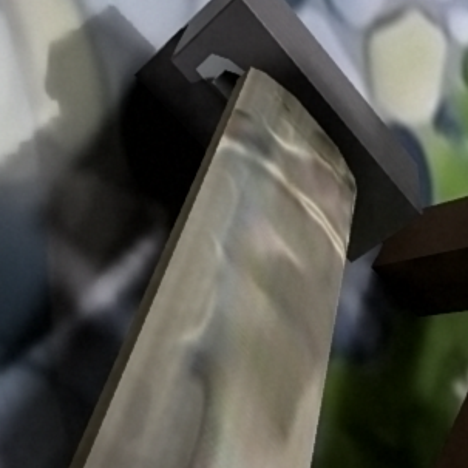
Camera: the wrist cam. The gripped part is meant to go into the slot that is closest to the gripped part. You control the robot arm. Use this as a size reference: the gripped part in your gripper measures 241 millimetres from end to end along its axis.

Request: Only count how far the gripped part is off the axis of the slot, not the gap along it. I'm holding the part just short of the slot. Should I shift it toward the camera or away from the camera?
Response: I should shift it away from the camera.
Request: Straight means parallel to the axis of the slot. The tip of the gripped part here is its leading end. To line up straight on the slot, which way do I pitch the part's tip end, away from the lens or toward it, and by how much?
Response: Away from the lens, 3°
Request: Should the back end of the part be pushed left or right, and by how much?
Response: Right, 3°
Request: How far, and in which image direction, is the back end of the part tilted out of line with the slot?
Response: 3° to the left
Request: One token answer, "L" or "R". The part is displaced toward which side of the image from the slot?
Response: R
